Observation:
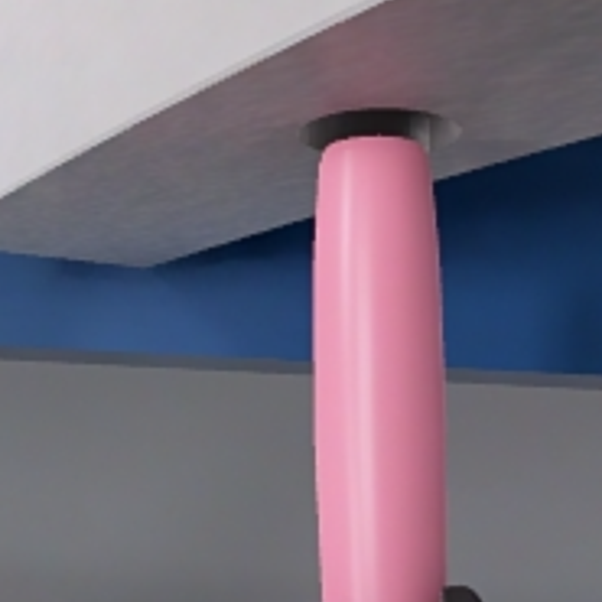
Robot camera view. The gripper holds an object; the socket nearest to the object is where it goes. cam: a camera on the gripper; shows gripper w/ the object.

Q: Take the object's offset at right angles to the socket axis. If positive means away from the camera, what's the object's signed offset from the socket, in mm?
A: -4.4 mm
